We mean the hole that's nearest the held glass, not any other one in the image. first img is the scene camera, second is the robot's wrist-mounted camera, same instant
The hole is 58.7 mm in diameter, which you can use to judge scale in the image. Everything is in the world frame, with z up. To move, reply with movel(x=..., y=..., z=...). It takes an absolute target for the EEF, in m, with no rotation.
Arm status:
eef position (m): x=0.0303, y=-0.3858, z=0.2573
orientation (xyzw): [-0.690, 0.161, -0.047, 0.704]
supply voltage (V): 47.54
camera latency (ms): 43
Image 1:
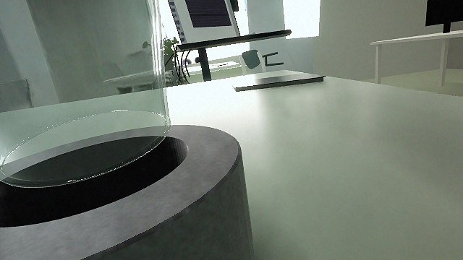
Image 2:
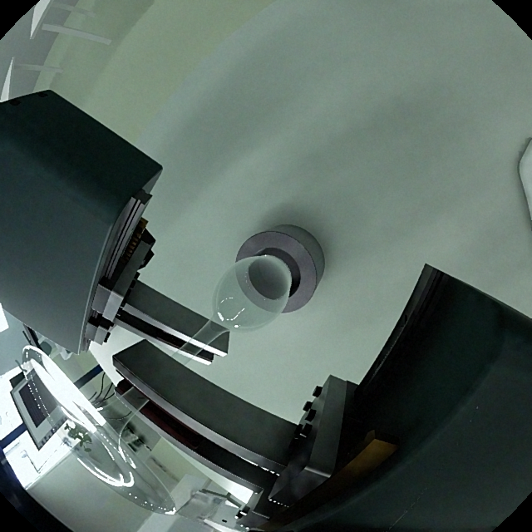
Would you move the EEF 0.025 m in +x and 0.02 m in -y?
movel(x=0.0553, y=-0.4058, z=0.2573)
